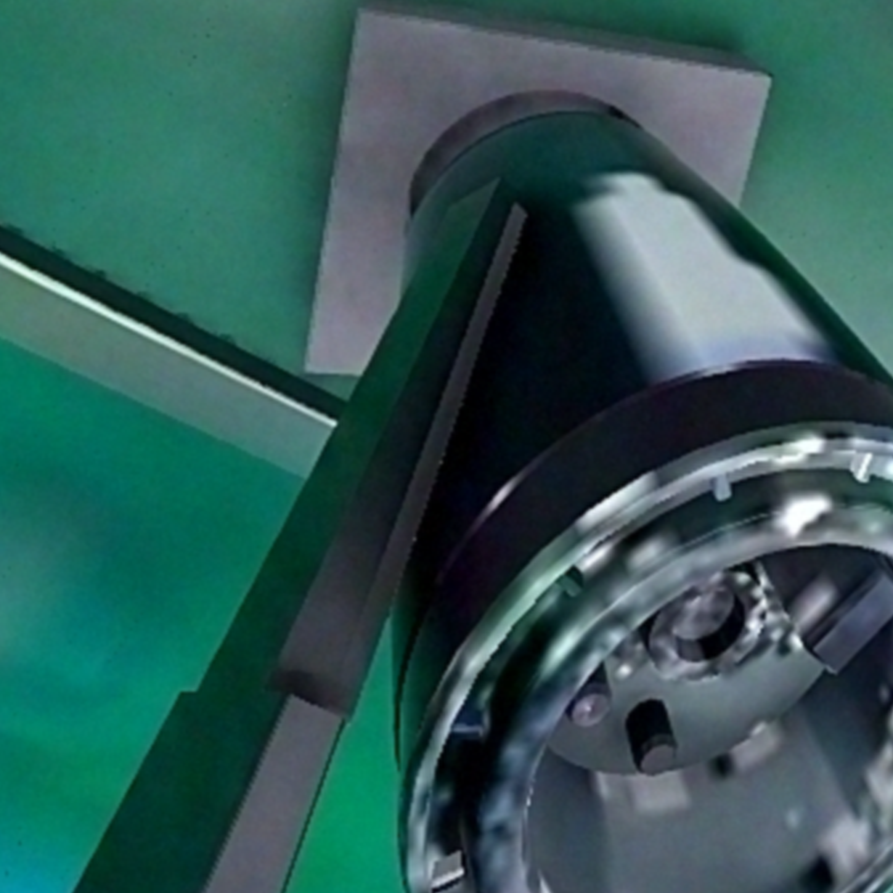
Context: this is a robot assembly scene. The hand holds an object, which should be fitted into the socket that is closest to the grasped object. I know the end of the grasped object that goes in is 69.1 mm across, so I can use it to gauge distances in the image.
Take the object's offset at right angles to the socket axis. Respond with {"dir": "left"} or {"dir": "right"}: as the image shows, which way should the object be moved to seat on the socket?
{"dir": "left"}

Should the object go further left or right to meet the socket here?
left

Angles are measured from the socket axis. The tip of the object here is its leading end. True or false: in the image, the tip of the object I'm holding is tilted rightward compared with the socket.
False

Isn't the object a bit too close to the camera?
Yes

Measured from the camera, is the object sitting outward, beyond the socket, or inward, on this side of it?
Inward
